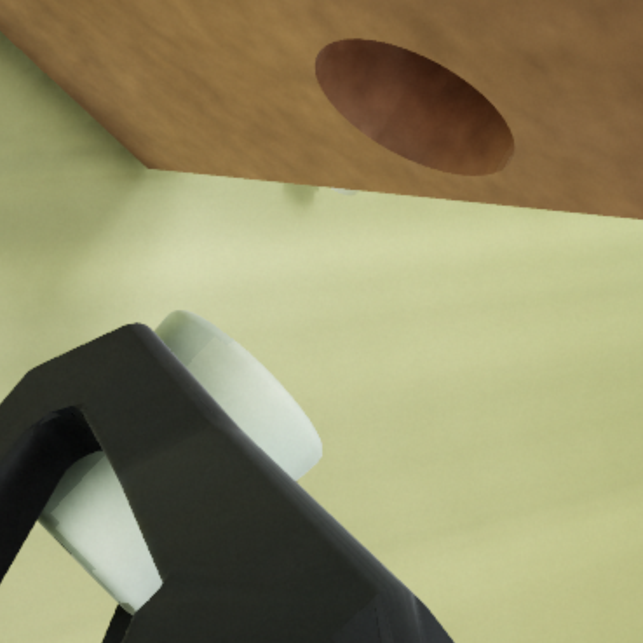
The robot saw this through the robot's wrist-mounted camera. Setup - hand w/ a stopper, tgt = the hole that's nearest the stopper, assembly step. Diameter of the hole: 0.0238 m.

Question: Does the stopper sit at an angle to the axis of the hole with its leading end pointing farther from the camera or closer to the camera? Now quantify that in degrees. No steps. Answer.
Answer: 0.7° farther
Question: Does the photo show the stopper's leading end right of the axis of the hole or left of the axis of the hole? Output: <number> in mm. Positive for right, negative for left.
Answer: -0.2
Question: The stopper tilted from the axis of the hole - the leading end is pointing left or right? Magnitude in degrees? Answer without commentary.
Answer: 13.9° right
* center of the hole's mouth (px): (411, 110)
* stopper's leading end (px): (248, 381)
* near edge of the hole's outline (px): (439, 64)
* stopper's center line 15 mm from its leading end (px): (147, 482)
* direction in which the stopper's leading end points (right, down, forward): [0.71, -0.69, 0.16]
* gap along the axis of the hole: 35.0 mm
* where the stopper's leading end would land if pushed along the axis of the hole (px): (408, 111)
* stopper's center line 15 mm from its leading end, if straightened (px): (175, 504)
